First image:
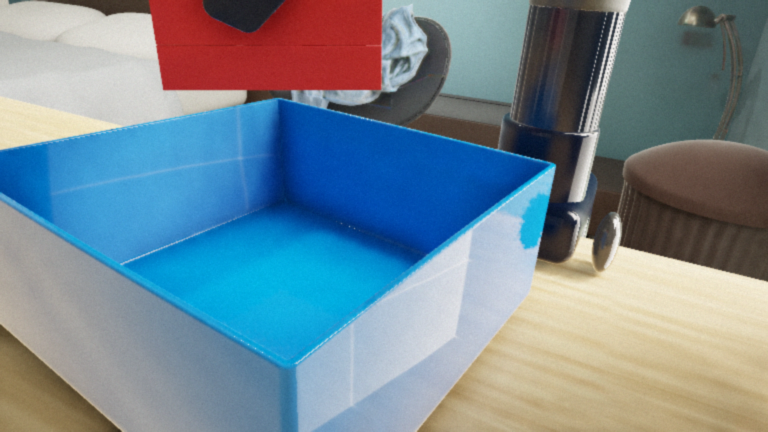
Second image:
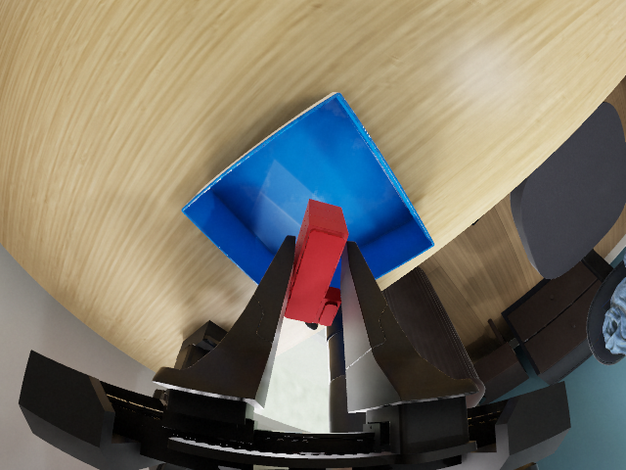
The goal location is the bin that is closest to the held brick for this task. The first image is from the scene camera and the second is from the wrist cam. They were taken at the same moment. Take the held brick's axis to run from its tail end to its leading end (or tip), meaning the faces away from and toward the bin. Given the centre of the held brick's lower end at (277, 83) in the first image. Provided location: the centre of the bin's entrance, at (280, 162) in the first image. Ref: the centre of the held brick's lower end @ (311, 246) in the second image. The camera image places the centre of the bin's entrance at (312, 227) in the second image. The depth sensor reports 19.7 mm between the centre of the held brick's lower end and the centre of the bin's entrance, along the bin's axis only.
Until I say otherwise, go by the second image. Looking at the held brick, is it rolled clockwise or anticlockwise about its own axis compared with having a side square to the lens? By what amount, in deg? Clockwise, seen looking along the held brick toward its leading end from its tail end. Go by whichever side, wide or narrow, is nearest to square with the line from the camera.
clockwise, 16.2°
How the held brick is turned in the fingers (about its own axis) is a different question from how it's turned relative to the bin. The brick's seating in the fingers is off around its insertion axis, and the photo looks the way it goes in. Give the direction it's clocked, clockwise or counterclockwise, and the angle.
clockwise, 8.8°
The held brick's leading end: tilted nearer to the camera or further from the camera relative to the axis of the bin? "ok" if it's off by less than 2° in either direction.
further
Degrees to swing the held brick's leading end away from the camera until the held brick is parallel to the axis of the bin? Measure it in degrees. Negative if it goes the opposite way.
-3.2
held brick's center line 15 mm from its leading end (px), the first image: (272, 15)
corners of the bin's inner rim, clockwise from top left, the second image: (184, 210), (334, 89), (432, 244), (297, 320)
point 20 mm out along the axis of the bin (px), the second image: (312, 246)
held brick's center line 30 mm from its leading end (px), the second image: (311, 281)
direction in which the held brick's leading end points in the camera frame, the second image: [-0.01, -0.45, 0.89]
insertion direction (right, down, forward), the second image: [-0.01, -0.50, 0.87]
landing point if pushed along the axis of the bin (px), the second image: (311, 227)
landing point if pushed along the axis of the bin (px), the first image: (278, 163)
